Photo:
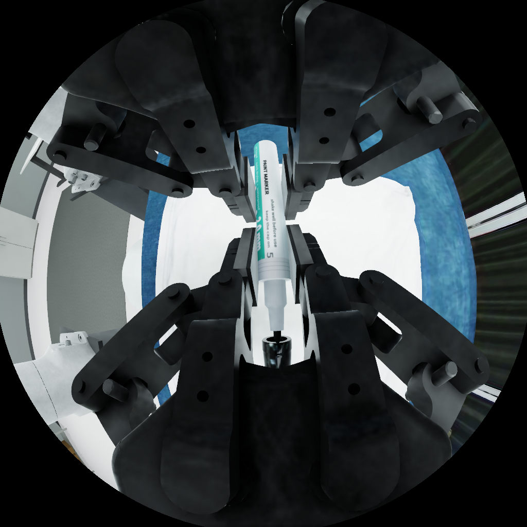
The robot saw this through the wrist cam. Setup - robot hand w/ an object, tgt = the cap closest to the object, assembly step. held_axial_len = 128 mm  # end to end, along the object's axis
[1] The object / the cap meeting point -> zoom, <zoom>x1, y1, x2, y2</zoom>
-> <zoom>230, 270, 330, 370</zoom>
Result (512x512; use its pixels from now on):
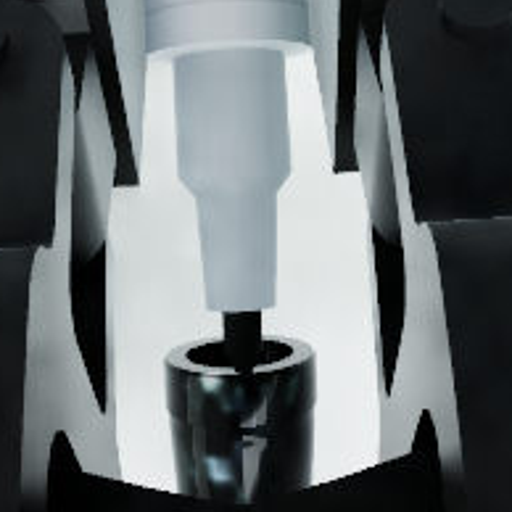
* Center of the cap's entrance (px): [239, 352]
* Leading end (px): [244, 373]
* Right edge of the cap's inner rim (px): [294, 349]
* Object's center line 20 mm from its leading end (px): [234, 171]
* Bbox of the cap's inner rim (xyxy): [185, 339, 293, 368]
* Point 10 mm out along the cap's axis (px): [235, 263]
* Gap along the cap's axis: 0.6 mm
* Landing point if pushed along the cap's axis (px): [244, 379]
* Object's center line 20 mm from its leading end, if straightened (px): [235, 172]
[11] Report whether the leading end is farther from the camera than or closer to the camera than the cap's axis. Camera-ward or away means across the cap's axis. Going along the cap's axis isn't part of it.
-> Closer
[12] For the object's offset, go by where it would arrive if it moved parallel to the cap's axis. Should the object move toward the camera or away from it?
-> away
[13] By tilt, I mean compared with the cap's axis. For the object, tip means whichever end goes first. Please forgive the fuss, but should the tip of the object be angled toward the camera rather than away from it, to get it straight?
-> No
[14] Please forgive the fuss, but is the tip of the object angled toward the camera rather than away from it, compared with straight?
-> Yes
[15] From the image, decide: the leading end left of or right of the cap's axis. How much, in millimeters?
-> 0.4 mm right
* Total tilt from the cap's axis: 6°
